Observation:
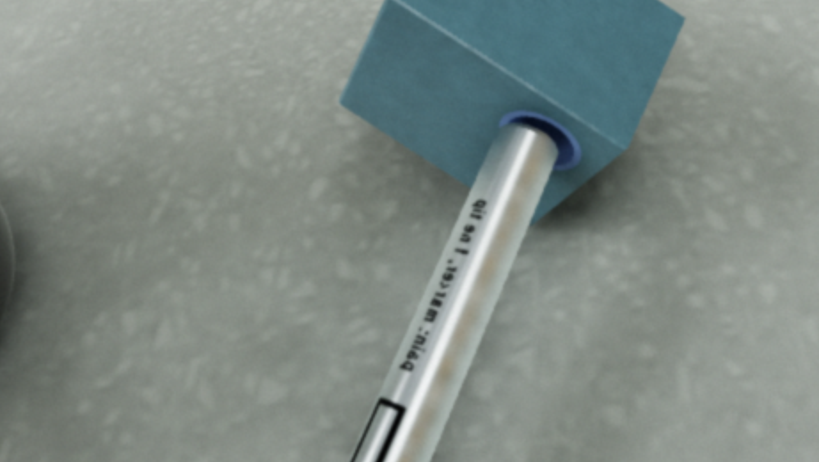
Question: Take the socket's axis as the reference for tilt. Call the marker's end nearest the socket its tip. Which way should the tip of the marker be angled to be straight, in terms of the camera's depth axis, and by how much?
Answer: Away from the camera, 10°

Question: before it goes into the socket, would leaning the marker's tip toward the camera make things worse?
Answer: yes

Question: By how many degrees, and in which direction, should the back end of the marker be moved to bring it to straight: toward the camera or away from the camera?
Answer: 10°, toward the camera

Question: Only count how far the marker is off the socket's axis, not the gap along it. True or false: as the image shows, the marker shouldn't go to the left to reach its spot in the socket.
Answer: True

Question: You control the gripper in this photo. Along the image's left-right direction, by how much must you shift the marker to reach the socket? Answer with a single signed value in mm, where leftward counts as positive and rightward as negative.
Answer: -2 mm

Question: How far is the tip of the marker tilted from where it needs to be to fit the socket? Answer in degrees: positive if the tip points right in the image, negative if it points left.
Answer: -4°

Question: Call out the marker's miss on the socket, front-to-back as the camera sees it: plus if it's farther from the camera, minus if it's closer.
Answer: -3 mm

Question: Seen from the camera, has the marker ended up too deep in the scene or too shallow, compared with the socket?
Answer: Too shallow

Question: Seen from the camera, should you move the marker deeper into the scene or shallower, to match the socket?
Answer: Deeper
